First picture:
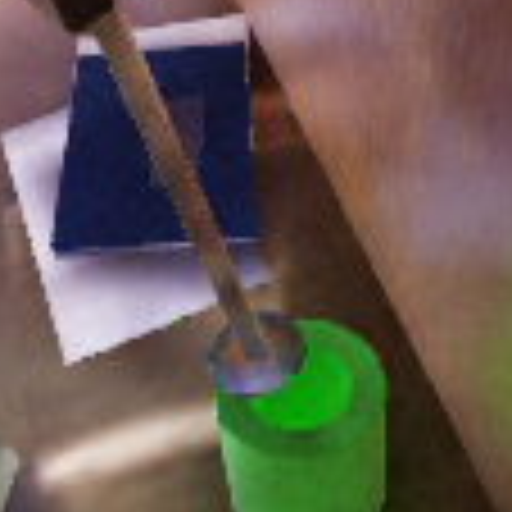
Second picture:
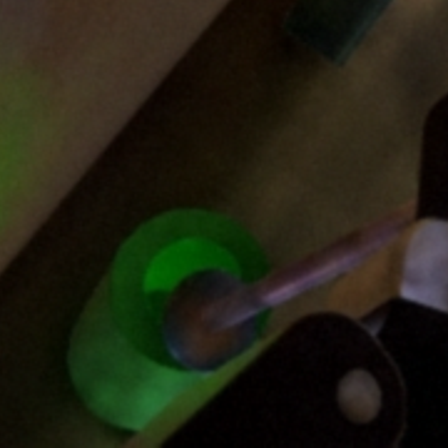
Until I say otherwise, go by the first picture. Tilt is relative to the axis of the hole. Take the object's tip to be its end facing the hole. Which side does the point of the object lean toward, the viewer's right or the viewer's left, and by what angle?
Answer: The viewer's right, 10.4°

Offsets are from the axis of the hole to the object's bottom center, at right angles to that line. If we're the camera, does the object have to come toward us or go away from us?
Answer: toward us

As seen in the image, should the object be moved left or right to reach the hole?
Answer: Right
